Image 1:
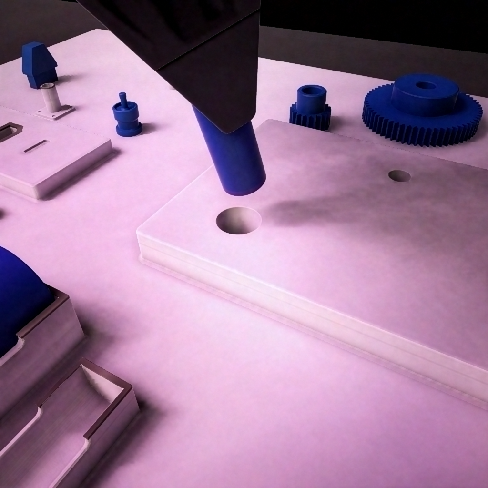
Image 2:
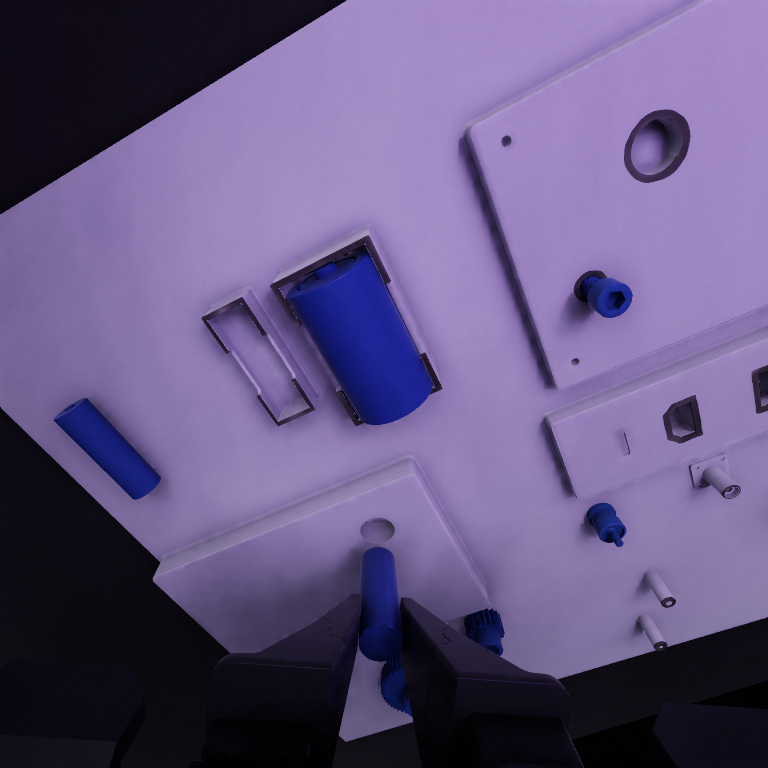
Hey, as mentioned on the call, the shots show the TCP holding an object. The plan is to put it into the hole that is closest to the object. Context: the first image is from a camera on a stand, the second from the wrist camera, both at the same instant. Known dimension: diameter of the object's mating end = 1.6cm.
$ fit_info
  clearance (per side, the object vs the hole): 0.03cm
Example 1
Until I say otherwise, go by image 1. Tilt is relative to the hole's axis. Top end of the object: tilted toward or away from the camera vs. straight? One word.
toward
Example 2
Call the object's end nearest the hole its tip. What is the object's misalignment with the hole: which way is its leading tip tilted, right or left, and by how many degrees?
Right, 13 degrees
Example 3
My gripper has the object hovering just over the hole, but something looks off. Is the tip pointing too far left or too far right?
Too far right.
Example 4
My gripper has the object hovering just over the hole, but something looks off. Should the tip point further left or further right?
Further left.
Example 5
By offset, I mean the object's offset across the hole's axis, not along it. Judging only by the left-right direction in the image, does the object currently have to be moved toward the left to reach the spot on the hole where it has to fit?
Yes
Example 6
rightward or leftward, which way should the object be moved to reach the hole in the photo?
leftward
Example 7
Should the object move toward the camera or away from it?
toward
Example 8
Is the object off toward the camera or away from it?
away
